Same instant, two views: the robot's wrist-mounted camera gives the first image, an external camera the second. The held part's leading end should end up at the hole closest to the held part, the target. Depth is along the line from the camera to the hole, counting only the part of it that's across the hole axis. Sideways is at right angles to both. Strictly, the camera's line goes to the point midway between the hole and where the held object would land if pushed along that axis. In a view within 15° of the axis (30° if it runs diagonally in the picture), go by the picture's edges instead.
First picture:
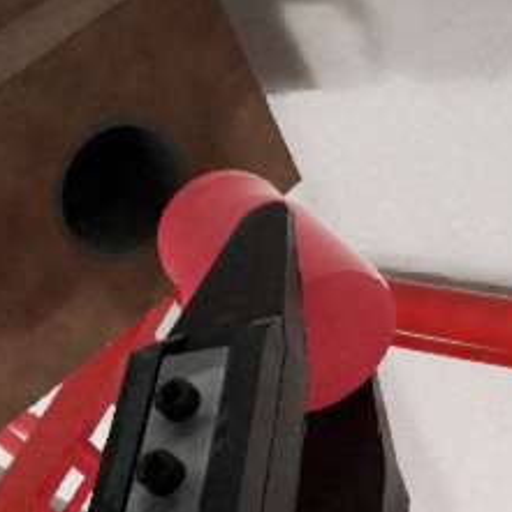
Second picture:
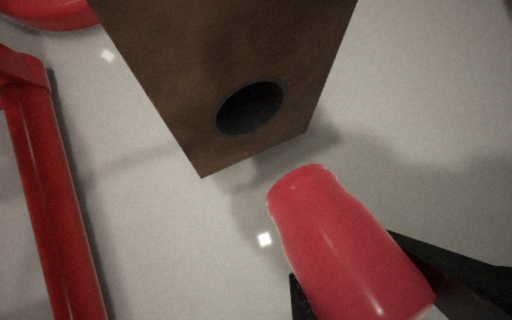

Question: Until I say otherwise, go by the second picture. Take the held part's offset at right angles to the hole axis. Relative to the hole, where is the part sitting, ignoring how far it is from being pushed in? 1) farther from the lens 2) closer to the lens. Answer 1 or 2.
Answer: 1

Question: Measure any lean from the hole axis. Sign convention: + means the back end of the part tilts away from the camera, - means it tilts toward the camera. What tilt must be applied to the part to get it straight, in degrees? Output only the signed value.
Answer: +14

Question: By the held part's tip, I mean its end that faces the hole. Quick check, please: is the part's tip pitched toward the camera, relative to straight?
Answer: No

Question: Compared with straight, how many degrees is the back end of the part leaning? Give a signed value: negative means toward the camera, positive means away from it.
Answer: -14°
